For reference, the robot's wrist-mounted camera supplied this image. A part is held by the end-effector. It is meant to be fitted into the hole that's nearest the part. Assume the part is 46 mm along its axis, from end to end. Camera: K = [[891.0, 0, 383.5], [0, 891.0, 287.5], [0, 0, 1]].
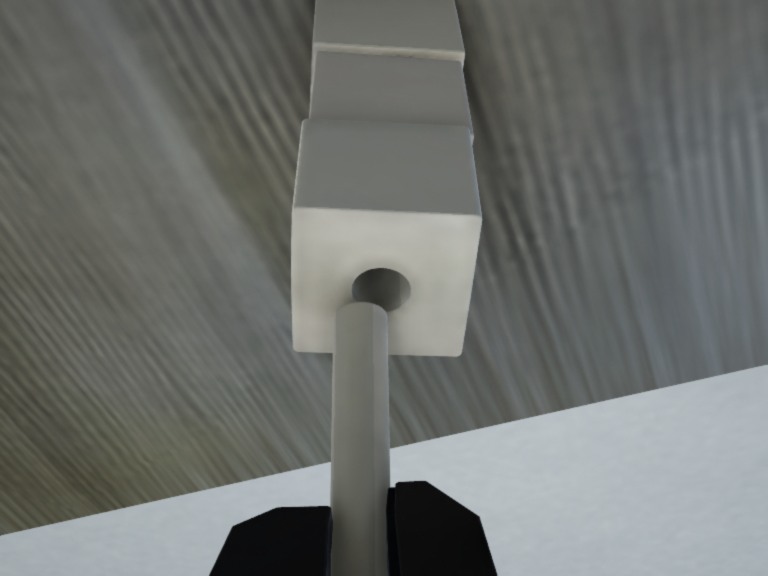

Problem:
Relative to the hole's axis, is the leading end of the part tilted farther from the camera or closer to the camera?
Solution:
Closer
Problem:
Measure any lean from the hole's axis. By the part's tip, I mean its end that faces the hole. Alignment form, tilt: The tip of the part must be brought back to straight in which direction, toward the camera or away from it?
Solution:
The tip must be brought back 17° away from the camera.
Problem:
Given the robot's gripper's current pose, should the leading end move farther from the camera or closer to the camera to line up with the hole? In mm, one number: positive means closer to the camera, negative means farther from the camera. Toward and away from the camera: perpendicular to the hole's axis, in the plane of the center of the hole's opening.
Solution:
+3.0
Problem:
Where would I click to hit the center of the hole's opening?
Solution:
[381, 291]
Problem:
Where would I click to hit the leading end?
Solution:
[360, 314]
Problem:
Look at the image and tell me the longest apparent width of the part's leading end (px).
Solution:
54
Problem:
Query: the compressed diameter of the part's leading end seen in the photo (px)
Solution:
27
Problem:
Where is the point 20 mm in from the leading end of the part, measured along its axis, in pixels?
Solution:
[360, 429]
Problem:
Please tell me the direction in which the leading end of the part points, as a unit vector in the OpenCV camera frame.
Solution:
[-0.01, -0.85, 0.53]
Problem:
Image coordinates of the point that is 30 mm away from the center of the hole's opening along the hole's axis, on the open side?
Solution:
[384, 437]
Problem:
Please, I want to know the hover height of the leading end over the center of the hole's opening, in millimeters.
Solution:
2.1
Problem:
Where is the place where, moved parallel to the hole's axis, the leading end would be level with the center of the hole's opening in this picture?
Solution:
[360, 305]
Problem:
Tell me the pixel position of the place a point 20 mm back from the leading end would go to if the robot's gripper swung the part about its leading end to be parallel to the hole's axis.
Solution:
[359, 408]
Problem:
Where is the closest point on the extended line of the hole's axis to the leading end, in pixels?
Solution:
[381, 299]
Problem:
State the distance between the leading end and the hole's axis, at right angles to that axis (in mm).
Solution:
4.6
